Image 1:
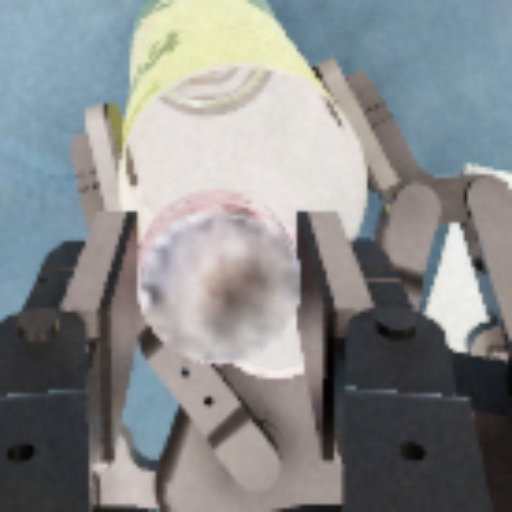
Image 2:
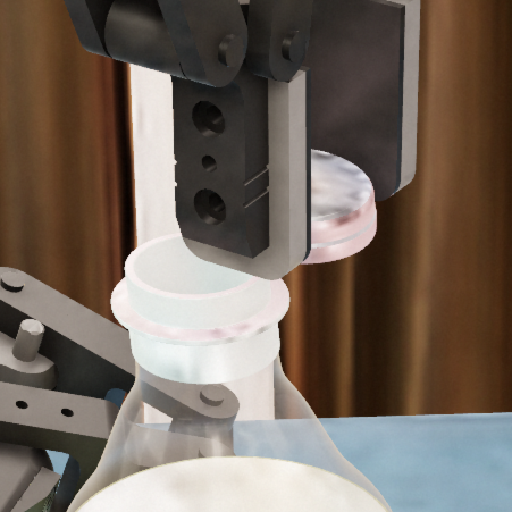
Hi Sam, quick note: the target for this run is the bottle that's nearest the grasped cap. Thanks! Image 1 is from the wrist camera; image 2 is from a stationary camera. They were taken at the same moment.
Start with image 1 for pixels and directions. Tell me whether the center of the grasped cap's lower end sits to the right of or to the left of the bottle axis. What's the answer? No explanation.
left

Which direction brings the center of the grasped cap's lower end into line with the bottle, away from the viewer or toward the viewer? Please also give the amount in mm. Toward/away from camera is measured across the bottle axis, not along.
away, 14.0 mm

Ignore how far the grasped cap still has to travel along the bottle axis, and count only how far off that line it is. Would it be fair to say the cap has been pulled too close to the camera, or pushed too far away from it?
pulled

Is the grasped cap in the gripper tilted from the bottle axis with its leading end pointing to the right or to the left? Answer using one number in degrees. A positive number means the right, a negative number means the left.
0.6

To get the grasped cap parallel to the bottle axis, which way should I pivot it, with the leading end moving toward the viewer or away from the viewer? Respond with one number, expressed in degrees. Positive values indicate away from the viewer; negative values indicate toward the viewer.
-4.5

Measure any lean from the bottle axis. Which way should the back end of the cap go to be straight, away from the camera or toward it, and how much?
Away from the camera, 4.5 degrees.
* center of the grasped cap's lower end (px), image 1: (216, 267)
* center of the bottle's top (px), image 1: (276, 317)
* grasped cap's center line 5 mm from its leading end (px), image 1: (216, 278)
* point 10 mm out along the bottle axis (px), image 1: (281, 346)
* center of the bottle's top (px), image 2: (196, 263)
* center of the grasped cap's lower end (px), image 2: (294, 223)
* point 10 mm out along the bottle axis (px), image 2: (194, 212)
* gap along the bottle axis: 6.4 mm
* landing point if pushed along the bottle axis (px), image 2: (294, 255)
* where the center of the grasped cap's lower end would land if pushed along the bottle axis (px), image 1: (216, 251)

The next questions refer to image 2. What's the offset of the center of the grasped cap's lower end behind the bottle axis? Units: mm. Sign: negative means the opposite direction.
1.9

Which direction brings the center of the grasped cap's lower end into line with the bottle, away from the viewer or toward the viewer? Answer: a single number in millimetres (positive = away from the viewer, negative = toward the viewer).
-1.9
